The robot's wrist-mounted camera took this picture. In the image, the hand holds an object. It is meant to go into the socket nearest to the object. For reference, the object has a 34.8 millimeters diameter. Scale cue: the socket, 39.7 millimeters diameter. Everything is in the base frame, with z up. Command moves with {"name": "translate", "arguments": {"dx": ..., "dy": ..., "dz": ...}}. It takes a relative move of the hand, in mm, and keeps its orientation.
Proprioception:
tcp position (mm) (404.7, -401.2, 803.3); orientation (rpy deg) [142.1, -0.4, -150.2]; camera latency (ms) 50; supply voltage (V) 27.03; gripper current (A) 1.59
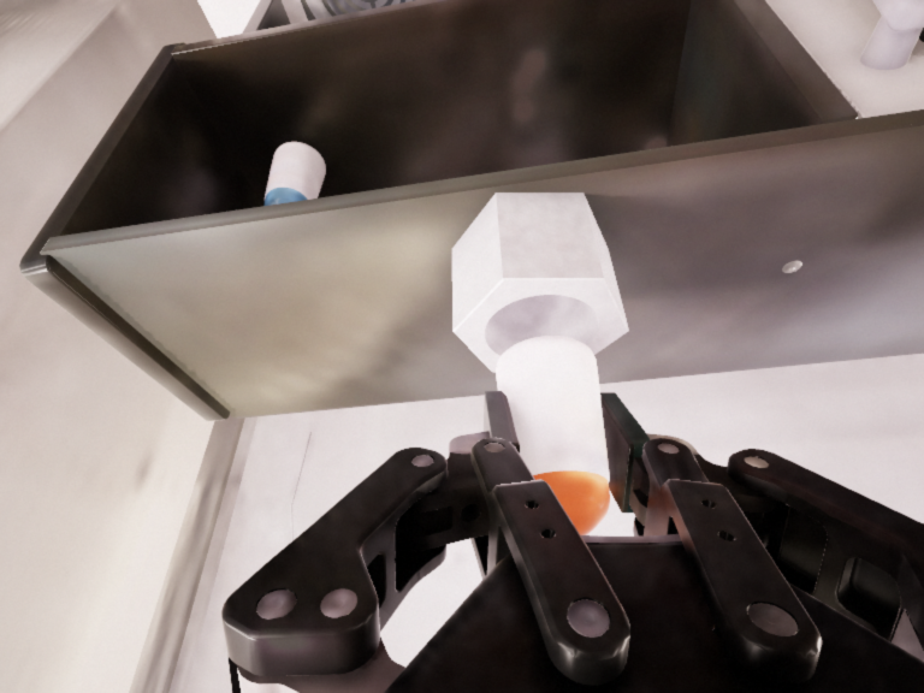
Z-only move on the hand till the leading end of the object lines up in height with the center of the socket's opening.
{"name": "translate", "arguments": {"dx": 0.0, "dy": 0.0, "dz": -7.4}}
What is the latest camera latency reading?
50 ms
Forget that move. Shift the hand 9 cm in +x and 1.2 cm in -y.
{"name": "translate", "arguments": {"dx": 90.0, "dy": -12.0, "dz": 0.0}}
